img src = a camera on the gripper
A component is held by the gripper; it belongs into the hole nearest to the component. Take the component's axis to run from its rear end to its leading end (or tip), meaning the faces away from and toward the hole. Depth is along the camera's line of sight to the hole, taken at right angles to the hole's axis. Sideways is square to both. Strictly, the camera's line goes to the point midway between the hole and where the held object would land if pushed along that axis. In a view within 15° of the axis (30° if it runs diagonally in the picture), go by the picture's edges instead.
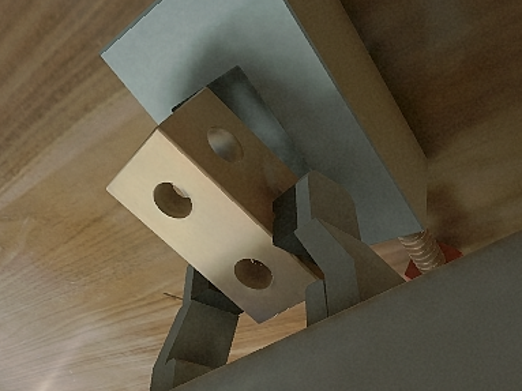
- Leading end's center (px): (249, 183)
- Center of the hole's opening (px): (259, 164)
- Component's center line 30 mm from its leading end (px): (213, 238)
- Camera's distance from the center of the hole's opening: 14.8 cm
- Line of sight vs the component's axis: 37°
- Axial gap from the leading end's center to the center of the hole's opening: 8 mm
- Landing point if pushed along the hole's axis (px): (257, 169)
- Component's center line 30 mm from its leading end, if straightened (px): (216, 246)
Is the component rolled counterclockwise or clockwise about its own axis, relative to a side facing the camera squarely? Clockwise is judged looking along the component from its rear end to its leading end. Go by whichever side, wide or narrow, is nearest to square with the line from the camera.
Clockwise
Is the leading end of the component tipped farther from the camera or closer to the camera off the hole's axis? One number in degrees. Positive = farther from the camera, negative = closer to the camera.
+4
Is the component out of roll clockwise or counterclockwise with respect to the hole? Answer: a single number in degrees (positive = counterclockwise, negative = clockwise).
+13
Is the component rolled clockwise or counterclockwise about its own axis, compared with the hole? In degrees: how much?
Counterclockwise, 13°
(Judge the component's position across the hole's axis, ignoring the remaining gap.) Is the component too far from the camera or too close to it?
Too far from the camera, by 2 mm.
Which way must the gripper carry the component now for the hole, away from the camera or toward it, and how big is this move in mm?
Toward the camera, 2 mm.
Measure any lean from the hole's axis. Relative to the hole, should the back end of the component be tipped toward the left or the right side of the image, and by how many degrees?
Toward the right side, 3 degrees
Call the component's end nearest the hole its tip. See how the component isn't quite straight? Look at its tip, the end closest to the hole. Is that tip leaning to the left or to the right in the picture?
Right
